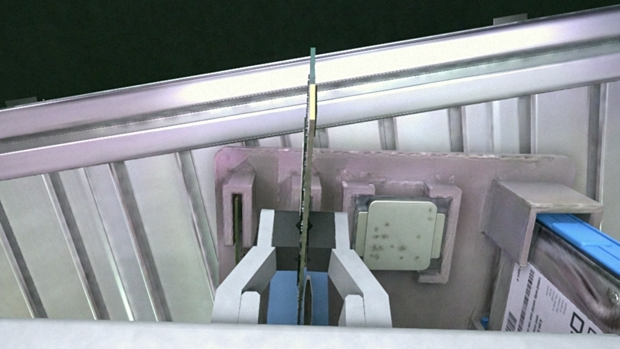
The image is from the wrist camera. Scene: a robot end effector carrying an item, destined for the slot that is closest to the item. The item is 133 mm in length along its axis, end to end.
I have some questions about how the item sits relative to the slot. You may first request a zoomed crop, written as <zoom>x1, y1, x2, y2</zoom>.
<zoom>180, 109, 420, 349</zoom>
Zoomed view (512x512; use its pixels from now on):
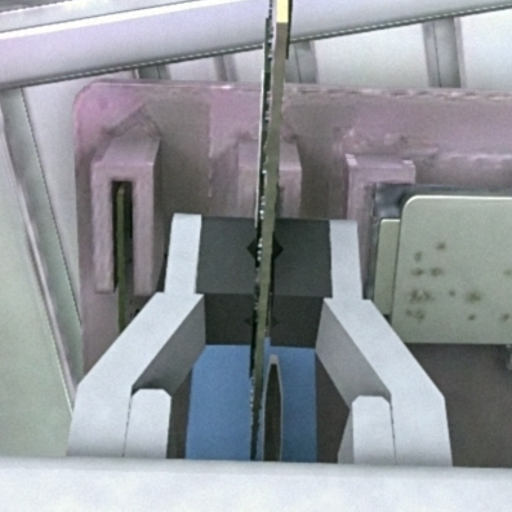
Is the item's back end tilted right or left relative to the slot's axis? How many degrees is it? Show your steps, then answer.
Leading end at (254, 395)
50 mm back along its center line: (261, 289)
If it were straight, that would be at (258, 285)
The difference has a component of 2.7 px right
At about 5.1 px/mm, that's 2.7 / 5.1 = 0.5 mm
Its back end leans asin(0.5 / 50) = 1° that way, so its leading end points left
So: Right, 1°
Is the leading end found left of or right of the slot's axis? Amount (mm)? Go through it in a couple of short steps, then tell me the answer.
Leading end at (254, 395), slot at (272, 424)
Gap along the axis ≈ 5.2 mm
Pushed straight in, it lands at (254, 404)
Its miss has a component of 19.1 px left
Scale that way ≈ 4.11 px/mm
Offset = 19.1 / 4.11 = 4.6 mm
So: Left, 4.6 mm
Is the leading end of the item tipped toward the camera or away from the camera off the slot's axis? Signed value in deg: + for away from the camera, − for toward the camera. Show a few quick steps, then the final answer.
If it were straight, the item would be seen about 24° from end-on
It's seen about 23° from end-on
Its back end leans 24 - 23 = 1° toward the camera, so its leading end points away from the camera
So: 1
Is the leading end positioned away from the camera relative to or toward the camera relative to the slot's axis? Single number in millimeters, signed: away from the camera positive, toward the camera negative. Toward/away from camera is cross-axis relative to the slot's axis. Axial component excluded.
4.6
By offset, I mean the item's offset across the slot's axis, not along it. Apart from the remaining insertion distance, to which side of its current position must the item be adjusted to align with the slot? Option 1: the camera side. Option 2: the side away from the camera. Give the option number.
1
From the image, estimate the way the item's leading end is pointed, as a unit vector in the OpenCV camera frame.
[-0.05, 0.64, 0.76]
